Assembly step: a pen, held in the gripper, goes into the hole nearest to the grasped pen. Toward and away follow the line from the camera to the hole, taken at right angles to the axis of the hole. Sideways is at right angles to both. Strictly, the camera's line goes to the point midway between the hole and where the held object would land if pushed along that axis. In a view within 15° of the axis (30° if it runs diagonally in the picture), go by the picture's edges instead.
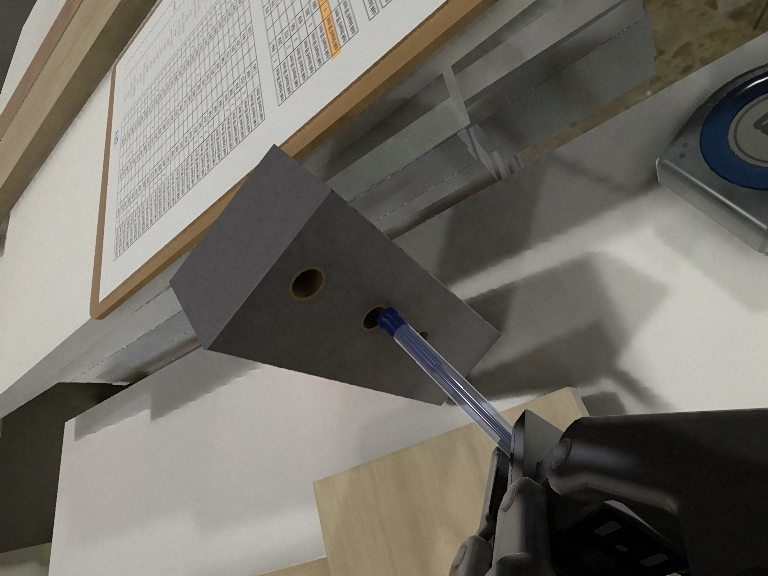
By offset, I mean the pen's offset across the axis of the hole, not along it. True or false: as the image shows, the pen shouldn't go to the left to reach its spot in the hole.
False

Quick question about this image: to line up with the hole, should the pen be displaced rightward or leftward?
It should be displaced leftward.

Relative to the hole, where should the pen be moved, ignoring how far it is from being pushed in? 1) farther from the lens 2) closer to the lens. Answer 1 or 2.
2
